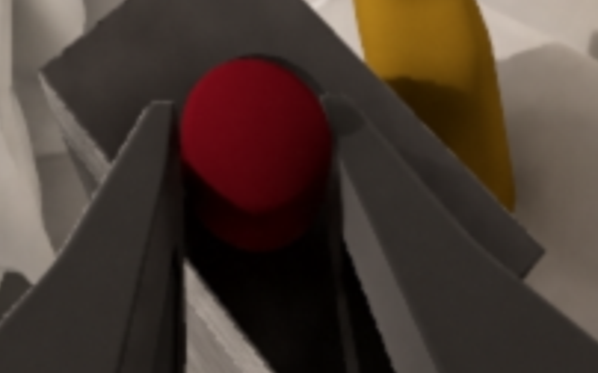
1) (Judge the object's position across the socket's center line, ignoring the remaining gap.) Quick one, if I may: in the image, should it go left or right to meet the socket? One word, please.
right
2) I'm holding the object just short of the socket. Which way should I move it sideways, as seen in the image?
Right.
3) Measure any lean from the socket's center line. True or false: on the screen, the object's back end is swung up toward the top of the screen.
False
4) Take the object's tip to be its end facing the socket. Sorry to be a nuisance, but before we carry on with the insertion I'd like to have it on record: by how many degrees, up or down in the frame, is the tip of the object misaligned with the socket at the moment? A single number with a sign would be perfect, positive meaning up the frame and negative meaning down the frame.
+2°
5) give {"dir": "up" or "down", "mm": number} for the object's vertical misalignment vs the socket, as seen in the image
{"dir": "down", "mm": 5.4}
